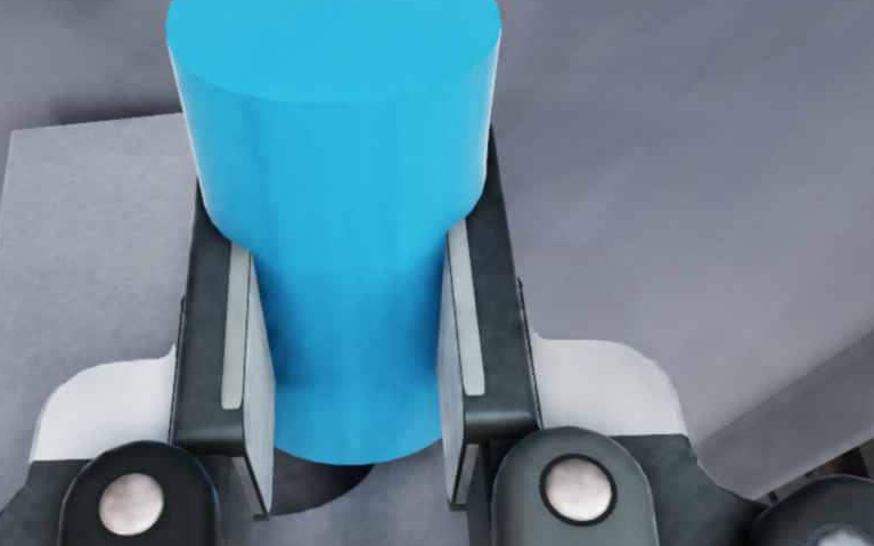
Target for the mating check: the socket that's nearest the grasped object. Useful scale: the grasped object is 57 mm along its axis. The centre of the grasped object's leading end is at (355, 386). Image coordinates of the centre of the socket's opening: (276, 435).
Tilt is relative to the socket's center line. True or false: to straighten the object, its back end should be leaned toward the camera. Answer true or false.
true
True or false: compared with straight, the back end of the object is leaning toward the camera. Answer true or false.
false
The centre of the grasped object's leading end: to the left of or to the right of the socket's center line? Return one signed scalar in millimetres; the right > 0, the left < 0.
+12.2
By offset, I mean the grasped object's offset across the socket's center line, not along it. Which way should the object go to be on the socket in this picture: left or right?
left
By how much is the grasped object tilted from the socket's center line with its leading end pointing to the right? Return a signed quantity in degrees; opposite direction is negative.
-2.1
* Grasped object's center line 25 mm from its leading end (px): (353, 266)
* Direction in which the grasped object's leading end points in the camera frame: [0.01, 0.61, 0.79]
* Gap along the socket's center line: 12.1 mm
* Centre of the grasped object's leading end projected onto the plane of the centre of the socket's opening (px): (357, 425)
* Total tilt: 4.6°
